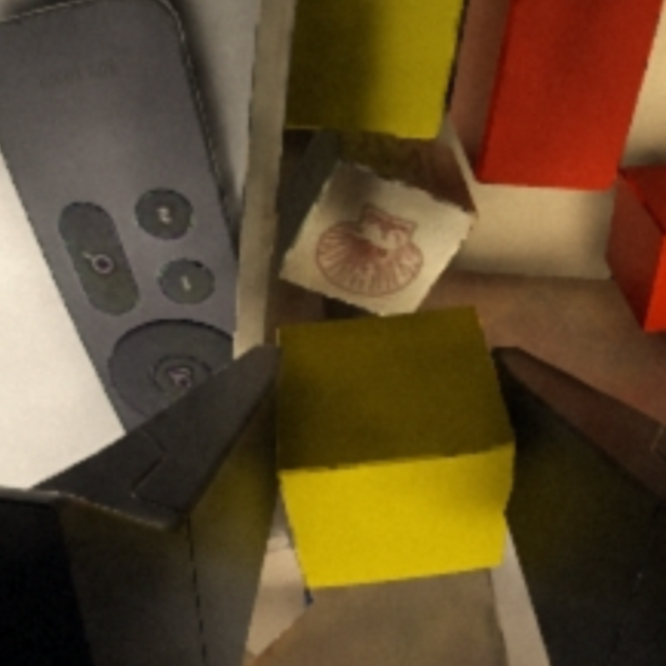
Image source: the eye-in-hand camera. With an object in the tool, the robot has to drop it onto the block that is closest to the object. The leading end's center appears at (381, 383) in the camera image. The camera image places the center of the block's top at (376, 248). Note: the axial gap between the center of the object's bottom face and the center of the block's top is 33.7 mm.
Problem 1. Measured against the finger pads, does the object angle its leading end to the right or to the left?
left

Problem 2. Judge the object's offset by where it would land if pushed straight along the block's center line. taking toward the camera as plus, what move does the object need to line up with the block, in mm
+2 mm

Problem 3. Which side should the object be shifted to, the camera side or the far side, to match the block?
The camera side, 2 mm.

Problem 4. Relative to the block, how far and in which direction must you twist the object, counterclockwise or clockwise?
Twist it 31.1° clockwise.

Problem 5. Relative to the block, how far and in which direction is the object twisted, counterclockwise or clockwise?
It's twisted 31.1° counterclockwise.

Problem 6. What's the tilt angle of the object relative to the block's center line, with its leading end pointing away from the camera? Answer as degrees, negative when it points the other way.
-0.6

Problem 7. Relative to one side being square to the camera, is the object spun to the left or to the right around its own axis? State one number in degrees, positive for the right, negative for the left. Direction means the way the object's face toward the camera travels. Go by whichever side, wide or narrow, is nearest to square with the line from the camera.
+2.7

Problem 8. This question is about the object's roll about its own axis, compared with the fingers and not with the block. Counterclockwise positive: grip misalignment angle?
+6.3°

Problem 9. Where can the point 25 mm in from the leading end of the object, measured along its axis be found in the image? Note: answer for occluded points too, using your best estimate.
(400, 514)

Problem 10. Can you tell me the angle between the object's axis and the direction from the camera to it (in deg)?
46.1°

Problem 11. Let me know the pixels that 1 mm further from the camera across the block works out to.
4.3

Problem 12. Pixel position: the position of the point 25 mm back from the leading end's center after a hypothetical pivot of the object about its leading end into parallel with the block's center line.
(398, 513)

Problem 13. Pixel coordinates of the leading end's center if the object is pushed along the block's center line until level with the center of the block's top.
(365, 257)
